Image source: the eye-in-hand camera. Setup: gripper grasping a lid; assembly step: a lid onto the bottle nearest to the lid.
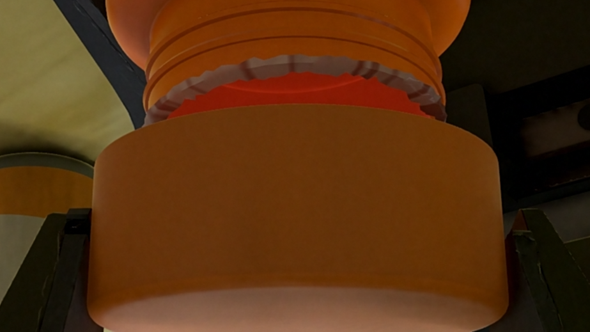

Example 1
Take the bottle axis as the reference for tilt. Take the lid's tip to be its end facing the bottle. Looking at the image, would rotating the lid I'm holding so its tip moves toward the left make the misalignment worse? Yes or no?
No

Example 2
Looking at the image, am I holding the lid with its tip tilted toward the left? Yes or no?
No

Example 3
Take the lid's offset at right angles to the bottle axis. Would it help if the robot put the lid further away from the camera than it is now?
Yes

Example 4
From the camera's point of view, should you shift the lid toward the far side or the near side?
The far side

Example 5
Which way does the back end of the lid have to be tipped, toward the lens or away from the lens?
Toward the lens
